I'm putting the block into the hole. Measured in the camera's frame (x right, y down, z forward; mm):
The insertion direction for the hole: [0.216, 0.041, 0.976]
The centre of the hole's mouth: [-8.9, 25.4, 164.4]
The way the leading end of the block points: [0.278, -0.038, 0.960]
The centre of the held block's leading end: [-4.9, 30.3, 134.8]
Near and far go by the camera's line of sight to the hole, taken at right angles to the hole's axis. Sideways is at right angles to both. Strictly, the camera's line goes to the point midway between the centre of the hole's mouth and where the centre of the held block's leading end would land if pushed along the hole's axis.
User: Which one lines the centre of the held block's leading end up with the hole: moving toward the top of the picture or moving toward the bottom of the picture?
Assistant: Up
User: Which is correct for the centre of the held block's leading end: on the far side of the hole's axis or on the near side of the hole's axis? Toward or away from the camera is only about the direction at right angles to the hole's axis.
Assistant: Near side
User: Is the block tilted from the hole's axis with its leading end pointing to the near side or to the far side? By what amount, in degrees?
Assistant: Near side, 5°
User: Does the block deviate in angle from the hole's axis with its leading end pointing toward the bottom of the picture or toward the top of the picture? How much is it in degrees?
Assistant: Up, 2°
